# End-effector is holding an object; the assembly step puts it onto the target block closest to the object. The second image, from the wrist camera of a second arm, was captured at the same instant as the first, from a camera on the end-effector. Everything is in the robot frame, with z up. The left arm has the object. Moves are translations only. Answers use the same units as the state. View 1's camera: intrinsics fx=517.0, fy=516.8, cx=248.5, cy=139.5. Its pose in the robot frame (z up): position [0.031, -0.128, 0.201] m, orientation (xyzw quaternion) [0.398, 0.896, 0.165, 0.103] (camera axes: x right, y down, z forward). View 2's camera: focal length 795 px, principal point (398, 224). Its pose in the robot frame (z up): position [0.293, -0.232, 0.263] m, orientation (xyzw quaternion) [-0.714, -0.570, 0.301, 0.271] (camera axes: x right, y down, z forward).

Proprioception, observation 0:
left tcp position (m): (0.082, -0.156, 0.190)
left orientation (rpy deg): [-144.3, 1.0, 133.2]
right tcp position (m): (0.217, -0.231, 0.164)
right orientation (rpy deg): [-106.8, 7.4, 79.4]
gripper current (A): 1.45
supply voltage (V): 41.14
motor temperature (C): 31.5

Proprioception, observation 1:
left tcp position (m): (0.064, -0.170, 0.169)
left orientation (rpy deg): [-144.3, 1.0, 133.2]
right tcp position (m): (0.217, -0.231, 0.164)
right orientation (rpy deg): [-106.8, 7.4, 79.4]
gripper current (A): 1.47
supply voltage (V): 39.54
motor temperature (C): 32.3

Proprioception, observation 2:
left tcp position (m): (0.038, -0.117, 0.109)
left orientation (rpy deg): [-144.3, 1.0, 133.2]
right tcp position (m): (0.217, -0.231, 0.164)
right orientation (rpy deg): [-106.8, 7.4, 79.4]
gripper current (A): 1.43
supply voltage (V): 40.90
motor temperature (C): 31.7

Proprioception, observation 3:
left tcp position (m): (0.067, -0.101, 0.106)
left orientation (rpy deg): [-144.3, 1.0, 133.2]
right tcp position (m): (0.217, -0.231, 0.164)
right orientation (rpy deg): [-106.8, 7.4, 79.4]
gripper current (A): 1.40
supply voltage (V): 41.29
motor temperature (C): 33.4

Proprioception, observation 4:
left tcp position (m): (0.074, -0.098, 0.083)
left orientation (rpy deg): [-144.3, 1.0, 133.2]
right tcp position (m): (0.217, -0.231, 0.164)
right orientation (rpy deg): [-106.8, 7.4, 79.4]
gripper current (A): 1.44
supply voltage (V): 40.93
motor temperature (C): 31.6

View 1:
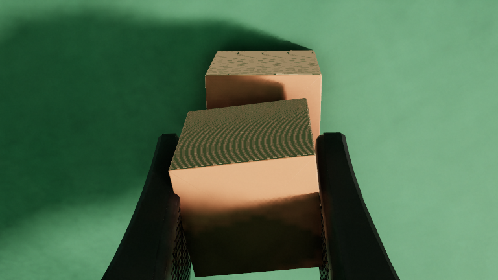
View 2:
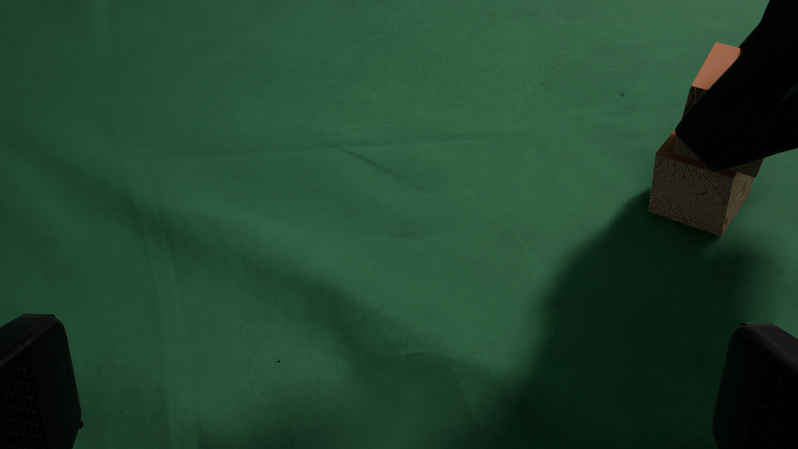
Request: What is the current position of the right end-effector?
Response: (0.217, -0.231, 0.164)
